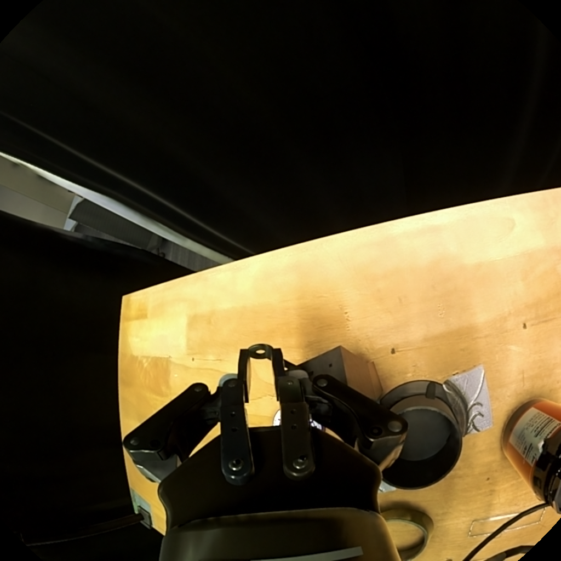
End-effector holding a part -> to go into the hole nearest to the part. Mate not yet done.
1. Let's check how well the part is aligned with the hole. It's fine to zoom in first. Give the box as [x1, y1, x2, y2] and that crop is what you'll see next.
[260, 310, 360, 410]
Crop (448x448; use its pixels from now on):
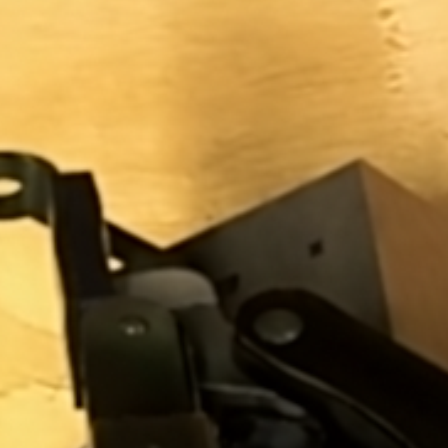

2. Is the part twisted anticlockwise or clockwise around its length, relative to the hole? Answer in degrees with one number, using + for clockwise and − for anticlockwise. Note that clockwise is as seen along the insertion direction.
-4

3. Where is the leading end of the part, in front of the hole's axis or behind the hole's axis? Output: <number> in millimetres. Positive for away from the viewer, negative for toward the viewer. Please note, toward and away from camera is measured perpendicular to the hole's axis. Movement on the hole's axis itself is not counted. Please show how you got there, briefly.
Leading end at (174, 272), hole at (216, 290)
Gap along the axis ≈ 5.5 mm
Pushed straight in, it lands at (193, 280)
Its miss has a component of 25.6 px away from the viewer
Scale that way ≈ 3.99 px/mm
Offset = 25.6 / 3.99 = 6.4 mm
Answer: 6.4

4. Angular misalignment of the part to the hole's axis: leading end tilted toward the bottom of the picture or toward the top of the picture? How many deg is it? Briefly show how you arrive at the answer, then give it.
Leading end at (174, 272)
30 mm back along its center line: (63, 219)
If it were straight, that would be at (61, 218)
The difference has a component of 0.0 px toward the bottom of the picture
At about 5.94 px/mm, that's 0.0 / 5.94 = 0.0 mm
Its back end leans asin(0.0 / 30) = 0° that way
Answer: 0 degrees
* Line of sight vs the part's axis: 43 degrees
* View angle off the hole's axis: 42 degrees
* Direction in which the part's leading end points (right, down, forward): [0.66, 0.52, 0.54]
